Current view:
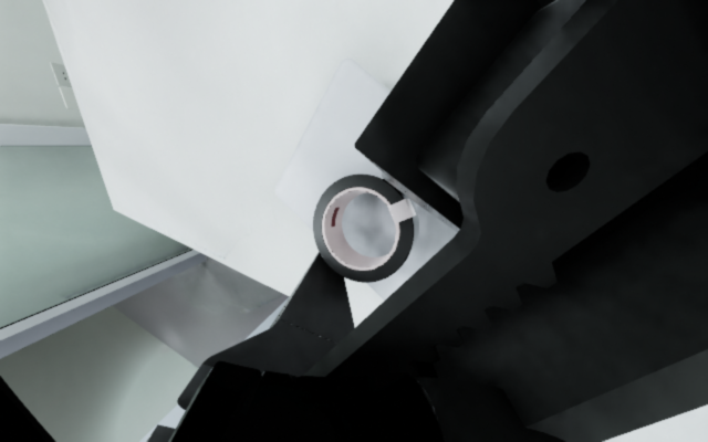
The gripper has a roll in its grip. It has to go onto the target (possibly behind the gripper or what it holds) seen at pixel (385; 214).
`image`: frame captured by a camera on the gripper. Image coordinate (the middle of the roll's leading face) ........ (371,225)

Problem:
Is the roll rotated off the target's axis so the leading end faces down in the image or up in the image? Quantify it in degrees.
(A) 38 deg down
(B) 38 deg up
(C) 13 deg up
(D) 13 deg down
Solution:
D

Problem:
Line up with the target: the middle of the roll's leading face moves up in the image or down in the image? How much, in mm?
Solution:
2 mm up

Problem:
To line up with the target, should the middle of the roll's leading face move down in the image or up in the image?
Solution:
Up

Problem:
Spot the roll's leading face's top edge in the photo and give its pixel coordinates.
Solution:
(376,178)

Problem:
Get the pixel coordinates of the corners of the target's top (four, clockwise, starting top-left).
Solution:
(343,53), (570,250), (416,332), (271,192)

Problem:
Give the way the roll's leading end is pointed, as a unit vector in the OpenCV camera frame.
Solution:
[0.41, -0.09, 0.91]

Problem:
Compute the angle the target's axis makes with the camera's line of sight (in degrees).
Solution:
23

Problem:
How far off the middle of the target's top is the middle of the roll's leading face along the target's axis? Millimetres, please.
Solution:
14 mm

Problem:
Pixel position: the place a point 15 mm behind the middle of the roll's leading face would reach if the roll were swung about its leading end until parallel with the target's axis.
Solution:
(362,234)

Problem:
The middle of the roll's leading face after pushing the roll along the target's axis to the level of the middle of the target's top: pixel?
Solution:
(378,217)

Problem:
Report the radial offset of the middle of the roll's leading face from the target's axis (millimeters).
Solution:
5
